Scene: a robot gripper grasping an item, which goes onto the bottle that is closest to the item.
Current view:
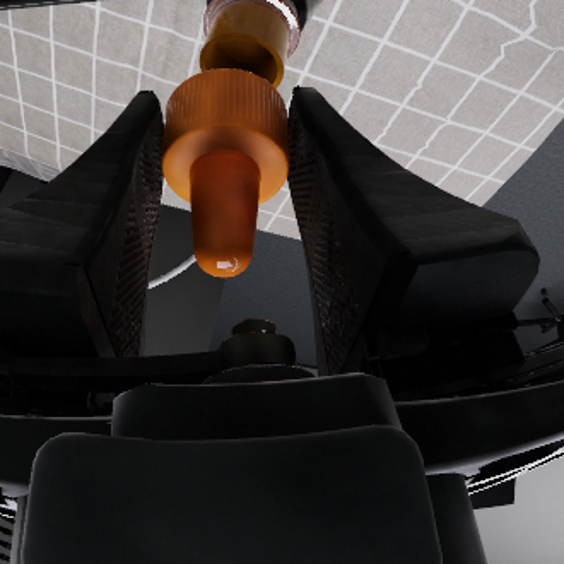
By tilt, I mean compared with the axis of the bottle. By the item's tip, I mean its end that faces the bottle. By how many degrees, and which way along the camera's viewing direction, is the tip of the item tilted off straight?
9° away from the camera
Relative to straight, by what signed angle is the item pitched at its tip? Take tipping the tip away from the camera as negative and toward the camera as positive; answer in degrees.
-9°
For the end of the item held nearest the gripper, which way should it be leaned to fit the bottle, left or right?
left
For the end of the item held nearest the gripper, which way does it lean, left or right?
right
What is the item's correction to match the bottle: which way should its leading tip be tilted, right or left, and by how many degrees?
Right, 9 degrees
